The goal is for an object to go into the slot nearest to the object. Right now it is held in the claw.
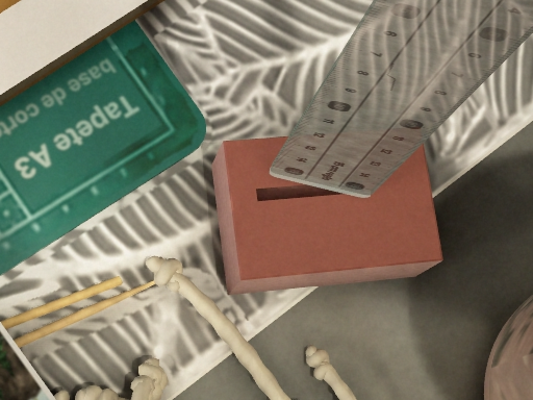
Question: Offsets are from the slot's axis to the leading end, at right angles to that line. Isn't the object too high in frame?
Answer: Yes
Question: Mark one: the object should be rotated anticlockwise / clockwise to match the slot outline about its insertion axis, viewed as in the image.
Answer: anticlockwise
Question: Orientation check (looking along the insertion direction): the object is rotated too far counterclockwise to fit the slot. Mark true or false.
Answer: False
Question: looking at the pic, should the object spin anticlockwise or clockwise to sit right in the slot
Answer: anticlockwise
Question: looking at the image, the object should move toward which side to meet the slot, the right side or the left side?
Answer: the left side
